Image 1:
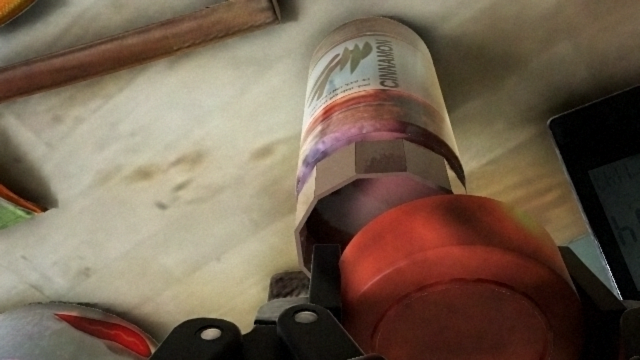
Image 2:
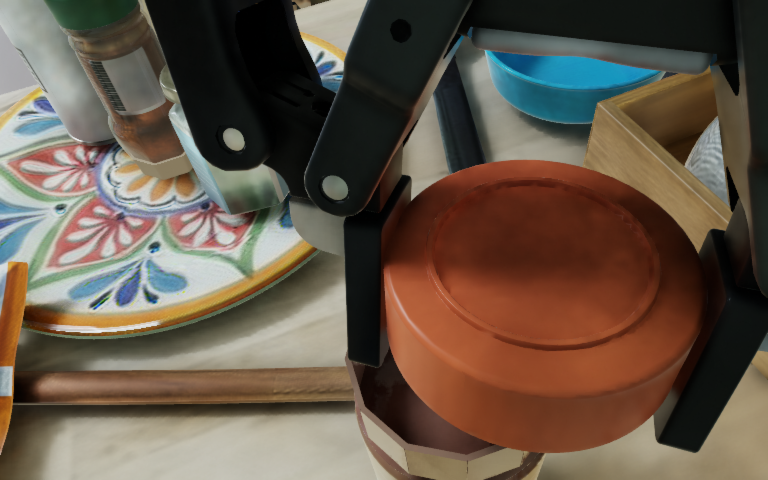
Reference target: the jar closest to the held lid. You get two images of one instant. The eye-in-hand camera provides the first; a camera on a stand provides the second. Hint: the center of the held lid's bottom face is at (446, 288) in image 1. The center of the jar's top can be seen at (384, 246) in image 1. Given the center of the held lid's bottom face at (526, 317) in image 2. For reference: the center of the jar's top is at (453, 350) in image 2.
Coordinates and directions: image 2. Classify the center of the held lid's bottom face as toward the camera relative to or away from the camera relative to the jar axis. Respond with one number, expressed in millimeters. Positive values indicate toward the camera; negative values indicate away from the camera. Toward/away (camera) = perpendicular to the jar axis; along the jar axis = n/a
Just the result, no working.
0

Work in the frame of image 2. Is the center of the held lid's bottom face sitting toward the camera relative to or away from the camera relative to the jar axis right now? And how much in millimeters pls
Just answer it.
0 mm

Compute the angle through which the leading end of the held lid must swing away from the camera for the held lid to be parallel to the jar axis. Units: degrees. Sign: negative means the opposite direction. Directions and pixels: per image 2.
+4

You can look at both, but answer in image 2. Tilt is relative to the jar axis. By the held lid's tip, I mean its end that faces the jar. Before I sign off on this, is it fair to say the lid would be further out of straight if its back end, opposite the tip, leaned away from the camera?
Yes

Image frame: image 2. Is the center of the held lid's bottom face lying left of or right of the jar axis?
right

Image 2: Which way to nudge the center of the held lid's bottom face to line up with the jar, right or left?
left

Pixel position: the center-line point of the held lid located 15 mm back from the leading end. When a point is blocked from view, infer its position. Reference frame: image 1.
(456, 330)

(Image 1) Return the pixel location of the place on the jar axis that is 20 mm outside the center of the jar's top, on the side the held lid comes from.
(387, 297)

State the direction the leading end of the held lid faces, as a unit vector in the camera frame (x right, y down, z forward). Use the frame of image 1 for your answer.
[0.03, -0.50, 0.86]

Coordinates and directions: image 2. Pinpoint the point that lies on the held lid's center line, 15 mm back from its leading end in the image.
(535, 270)

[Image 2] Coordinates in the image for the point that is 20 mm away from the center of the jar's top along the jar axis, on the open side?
(452, 304)

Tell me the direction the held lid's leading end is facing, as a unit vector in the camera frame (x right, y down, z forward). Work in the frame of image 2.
[0.07, 0.68, 0.73]

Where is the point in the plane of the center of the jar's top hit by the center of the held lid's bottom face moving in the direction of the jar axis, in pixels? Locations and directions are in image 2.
(518, 358)

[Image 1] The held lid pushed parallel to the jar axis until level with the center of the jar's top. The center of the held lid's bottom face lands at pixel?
(438, 242)
